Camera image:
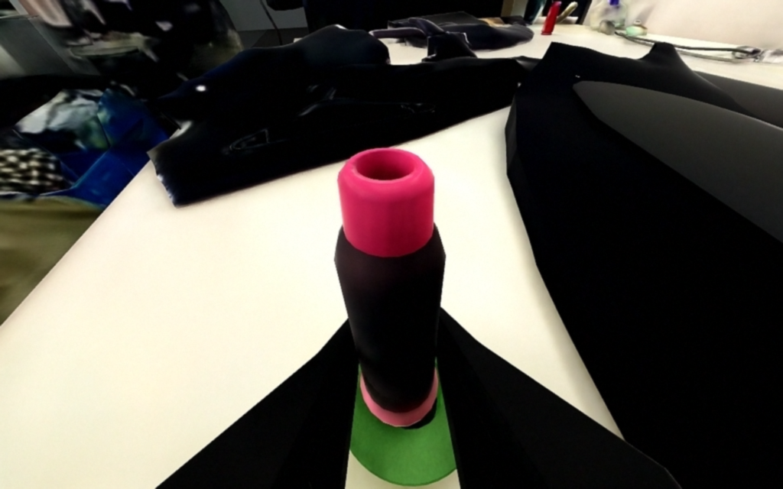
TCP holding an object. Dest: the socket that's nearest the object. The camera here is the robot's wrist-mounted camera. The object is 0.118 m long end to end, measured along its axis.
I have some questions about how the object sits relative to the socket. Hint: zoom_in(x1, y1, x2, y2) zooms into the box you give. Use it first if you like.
zoom_in(220, 79, 630, 489)
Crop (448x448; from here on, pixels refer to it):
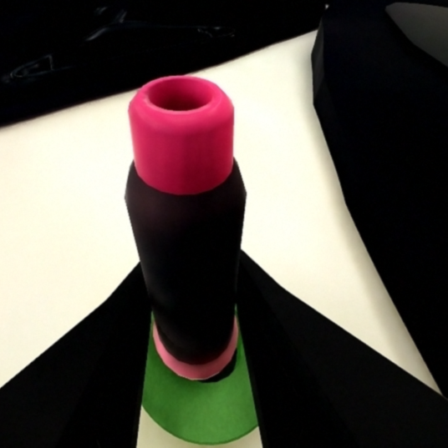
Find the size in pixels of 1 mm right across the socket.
1.9
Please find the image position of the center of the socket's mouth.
(205, 332)
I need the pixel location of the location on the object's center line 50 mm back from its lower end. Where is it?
(194, 282)
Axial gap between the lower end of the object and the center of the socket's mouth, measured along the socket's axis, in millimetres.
Can't tell exactly when looking along the axis: roughly 9 to 26 mm. A side view would settle it.
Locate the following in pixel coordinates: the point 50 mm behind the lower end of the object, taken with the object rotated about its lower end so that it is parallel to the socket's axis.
(194, 289)
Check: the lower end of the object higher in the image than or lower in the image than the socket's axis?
Lower
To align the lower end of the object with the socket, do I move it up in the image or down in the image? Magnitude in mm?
Up, 1.9 mm
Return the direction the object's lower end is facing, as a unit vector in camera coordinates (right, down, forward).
[0.03, 0.72, 0.70]
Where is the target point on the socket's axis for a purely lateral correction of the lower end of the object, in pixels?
(205, 323)
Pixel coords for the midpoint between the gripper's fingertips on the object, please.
(192, 263)
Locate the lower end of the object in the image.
(195, 328)
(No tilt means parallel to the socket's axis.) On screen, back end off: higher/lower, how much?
Higher, 3°
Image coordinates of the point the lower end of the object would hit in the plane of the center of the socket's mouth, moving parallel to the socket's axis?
(195, 336)
